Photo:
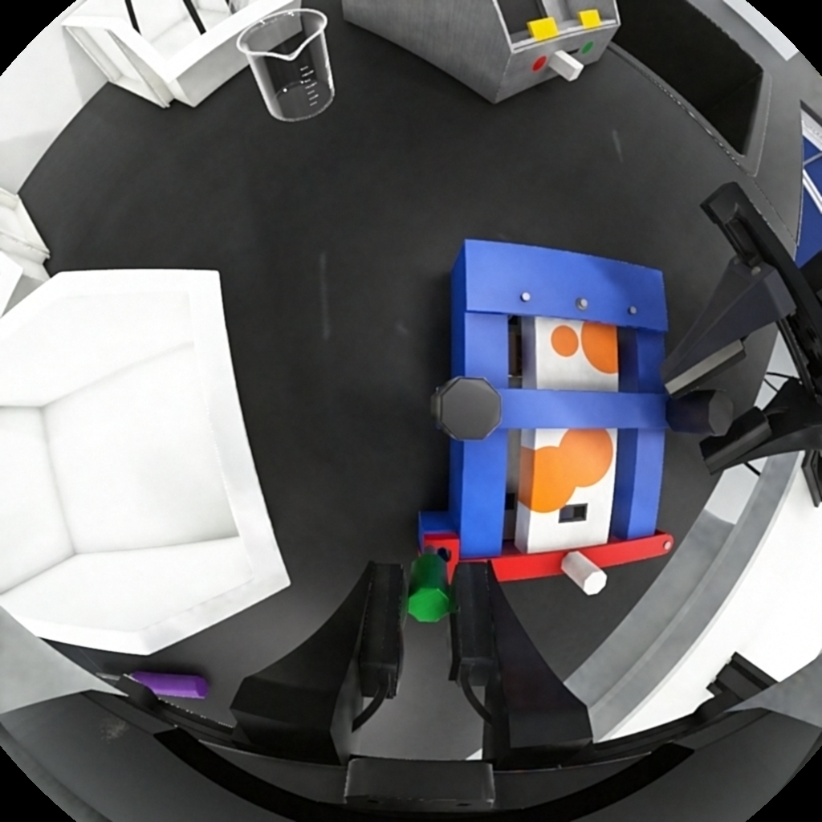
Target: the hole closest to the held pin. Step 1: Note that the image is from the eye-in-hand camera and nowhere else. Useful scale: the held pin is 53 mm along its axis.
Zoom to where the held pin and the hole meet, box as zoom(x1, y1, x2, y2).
zoom(370, 510, 470, 610)
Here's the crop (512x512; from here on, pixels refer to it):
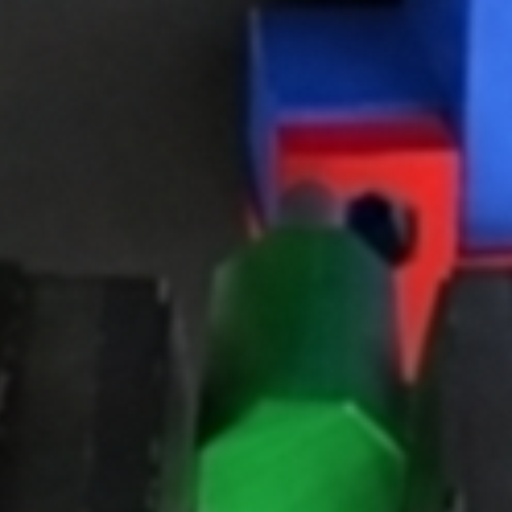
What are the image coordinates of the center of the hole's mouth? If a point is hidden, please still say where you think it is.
(369, 233)
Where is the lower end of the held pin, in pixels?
(309, 188)
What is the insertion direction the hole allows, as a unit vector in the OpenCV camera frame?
[-0.04, -0.02, 1.00]
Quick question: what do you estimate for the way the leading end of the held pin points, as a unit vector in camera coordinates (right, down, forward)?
[0.06, -0.02, 1.00]
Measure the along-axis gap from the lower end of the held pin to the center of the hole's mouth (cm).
0.06 cm
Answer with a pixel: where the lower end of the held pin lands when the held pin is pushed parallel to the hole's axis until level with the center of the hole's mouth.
(309, 186)
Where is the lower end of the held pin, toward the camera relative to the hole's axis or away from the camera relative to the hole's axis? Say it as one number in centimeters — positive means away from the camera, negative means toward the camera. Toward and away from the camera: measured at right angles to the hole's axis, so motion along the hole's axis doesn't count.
-0.64
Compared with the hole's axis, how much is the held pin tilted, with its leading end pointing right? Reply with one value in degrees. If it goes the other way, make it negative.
6
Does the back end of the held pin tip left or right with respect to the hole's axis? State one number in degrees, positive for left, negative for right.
6
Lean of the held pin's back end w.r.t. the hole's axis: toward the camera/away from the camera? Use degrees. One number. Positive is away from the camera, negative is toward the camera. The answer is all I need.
-2
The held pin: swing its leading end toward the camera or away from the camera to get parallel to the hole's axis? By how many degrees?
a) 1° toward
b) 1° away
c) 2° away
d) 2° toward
d
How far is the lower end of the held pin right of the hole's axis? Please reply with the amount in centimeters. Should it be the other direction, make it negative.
-0.41
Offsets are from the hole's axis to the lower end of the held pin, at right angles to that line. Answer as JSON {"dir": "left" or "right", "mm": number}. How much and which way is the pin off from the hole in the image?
{"dir": "left", "mm": 4.1}
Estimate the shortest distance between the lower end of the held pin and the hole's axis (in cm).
0.75 cm
